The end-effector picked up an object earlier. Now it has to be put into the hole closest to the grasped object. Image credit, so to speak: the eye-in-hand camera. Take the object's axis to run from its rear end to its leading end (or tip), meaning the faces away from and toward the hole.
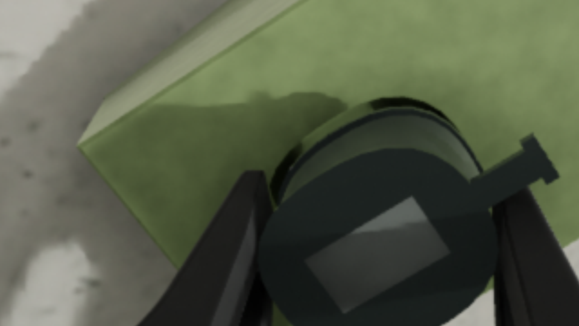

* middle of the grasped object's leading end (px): (382, 202)
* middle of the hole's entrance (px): (374, 196)
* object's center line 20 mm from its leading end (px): (377, 255)
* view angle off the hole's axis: 23°
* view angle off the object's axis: 22°
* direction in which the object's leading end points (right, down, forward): [0.06, -0.36, 0.93]
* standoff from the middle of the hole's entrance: 12.9 mm
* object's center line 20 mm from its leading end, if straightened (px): (396, 258)
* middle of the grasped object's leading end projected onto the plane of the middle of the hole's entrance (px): (375, 172)
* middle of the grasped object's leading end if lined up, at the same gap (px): (381, 227)
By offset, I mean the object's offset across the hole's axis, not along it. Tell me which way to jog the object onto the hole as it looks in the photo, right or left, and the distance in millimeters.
Left, 1.0 millimeters
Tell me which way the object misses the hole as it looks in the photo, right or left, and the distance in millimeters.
Right, 1.0 millimeters
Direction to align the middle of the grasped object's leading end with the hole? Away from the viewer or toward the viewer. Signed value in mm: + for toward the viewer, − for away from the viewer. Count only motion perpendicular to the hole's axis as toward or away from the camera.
-4.3
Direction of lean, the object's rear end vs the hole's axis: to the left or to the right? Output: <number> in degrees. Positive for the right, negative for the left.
-7
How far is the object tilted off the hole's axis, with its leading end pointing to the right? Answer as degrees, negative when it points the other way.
+7
